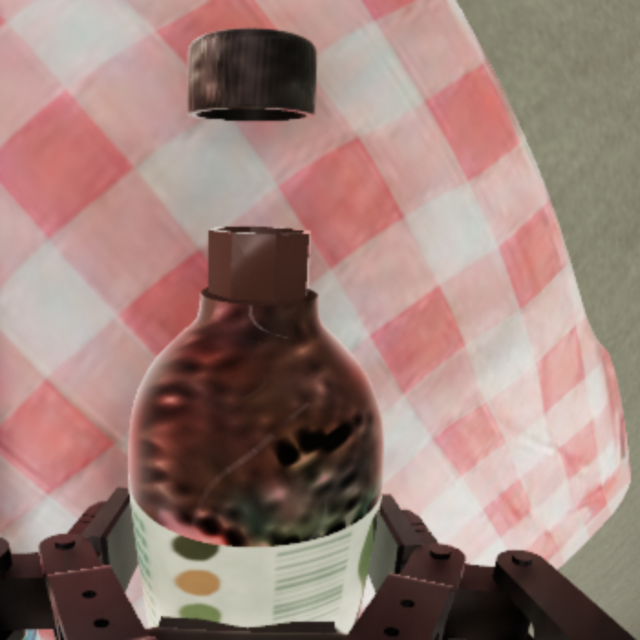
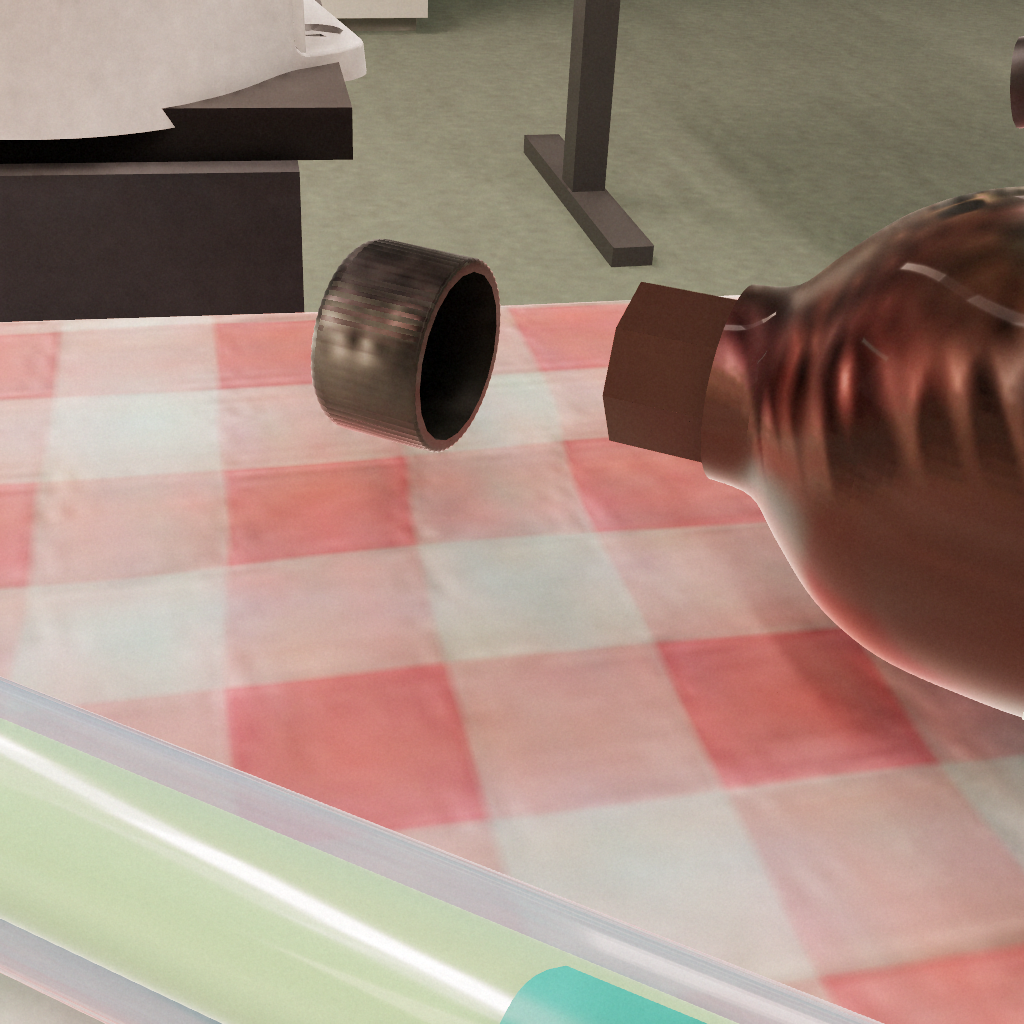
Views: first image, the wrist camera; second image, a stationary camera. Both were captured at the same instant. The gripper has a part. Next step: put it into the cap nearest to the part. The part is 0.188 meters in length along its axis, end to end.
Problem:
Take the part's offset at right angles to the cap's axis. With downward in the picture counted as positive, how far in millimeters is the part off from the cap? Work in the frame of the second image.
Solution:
-5.0 mm

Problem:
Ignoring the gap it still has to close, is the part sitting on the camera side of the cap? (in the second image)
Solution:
Yes

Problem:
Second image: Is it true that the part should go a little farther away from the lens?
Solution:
Yes

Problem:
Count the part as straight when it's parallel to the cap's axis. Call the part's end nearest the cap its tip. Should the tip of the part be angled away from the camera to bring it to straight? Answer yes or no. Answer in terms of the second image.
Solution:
no

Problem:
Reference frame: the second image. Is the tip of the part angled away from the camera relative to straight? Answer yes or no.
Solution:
yes

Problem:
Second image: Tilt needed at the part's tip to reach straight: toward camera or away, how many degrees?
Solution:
Toward, 2°
